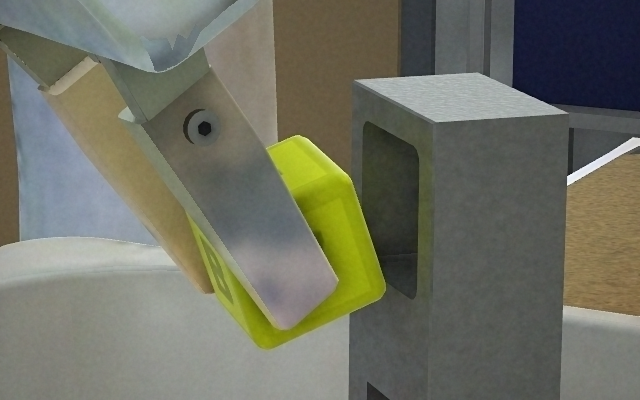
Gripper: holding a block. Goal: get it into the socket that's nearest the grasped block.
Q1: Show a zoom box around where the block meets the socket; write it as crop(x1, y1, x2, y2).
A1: crop(150, 90, 460, 400)
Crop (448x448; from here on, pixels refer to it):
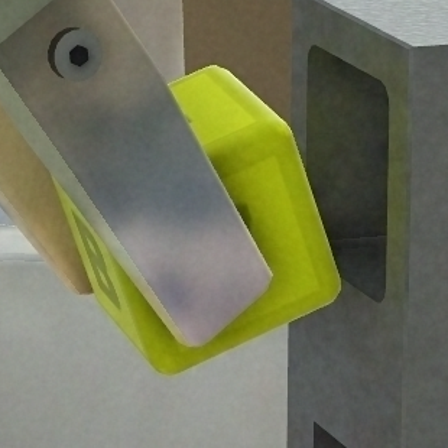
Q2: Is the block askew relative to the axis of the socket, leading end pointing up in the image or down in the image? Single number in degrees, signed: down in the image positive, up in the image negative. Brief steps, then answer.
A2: Leading end at (285, 175)
30 mm back along its center line: (121, 250)
If it were straight, that would be at (111, 189)
The difference has a component of 61.7 px down in the image
At about 6.17 px/mm, that's 61.7 / 6.17 = 10.0 mm
Its back end leans asin(10.0 / 30) = 19° that way, so its leading end points up in the image
Final answer: -19
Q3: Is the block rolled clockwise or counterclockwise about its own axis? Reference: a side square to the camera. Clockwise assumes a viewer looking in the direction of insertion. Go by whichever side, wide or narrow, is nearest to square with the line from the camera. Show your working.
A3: Across its leading end, its midline runs from (256, 89) to (313, 260)
Square to the camera, that would run from (244, 84) to (327, 267)
So it's rolled about 27° clockwise
Final answer: clockwise
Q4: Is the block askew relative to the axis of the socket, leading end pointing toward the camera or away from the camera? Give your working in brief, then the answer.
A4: If it were straight, the block would be seen about 70° from end-on
It's seen about 78° from end-on
Its back end leans 78 - 70 = 8° away from the camera, so its leading end points toward the camera
Final answer: toward
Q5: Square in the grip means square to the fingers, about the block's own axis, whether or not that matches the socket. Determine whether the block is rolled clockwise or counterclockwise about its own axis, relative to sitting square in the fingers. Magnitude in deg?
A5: clockwise, 6 deg
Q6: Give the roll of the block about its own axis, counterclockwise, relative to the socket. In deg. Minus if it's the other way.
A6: -6
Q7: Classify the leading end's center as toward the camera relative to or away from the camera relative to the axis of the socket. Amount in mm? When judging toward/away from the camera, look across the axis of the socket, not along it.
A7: 0.0 mm
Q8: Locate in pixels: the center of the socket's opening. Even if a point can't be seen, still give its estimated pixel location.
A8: (345, 171)
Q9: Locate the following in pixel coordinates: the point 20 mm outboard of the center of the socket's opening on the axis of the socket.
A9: (231, 180)
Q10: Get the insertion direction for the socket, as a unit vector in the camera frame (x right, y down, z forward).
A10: [0.94, -0.07, 0.33]
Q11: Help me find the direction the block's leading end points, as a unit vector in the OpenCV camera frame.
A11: [0.89, -0.40, 0.20]
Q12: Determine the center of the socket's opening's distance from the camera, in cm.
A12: 59.6 cm
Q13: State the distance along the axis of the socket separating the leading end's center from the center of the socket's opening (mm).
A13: 10.6 mm
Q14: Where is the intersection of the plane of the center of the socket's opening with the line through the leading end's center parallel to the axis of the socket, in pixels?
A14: (345, 171)
